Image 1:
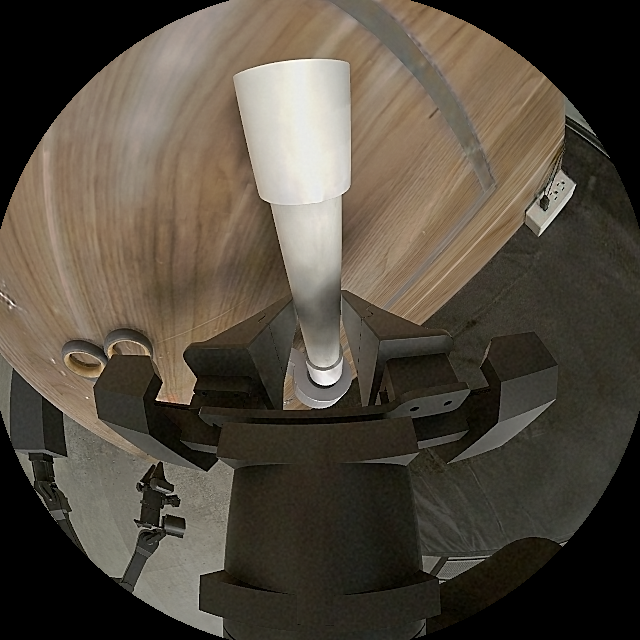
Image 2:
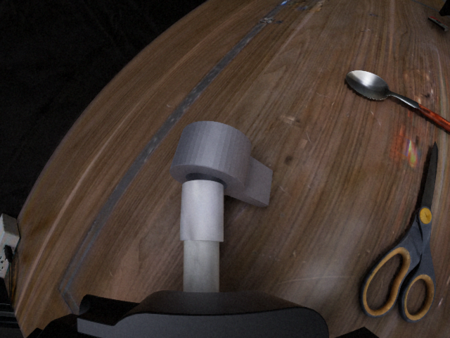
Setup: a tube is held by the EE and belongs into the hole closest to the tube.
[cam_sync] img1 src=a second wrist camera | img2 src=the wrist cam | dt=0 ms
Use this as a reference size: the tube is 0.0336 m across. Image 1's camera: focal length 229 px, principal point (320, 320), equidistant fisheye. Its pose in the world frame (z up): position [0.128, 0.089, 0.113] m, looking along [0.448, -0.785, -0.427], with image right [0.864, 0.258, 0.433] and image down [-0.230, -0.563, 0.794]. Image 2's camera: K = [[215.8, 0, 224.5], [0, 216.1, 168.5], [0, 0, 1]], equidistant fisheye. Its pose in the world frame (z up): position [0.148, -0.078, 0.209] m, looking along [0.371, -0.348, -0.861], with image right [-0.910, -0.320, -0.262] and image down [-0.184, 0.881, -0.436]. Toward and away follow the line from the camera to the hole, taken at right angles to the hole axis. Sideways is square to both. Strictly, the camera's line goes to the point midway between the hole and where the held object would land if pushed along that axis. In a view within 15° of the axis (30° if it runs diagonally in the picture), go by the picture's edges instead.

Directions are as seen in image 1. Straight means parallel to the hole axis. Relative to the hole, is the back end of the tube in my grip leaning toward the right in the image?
No

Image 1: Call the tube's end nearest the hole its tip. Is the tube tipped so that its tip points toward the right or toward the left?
Its tip points toward the right.

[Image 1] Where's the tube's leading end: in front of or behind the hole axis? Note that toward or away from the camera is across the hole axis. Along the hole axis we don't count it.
Behind

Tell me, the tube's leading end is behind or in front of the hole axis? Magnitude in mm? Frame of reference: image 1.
Behind, 3 mm
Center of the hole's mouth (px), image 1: (323, 372)
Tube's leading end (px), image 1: (325, 369)
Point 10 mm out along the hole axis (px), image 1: (324, 369)
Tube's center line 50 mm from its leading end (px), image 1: (323, 349)
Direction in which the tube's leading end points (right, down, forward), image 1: [0.06, 0.54, 0.84]
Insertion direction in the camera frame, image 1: [-0.14, 0.53, 0.84]
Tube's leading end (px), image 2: (202, 186)
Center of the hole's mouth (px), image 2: (206, 182)
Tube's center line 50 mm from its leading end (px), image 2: (201, 248)
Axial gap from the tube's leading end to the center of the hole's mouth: 3 mm
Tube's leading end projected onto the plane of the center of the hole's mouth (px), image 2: (203, 182)
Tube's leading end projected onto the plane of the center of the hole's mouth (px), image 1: (325, 371)
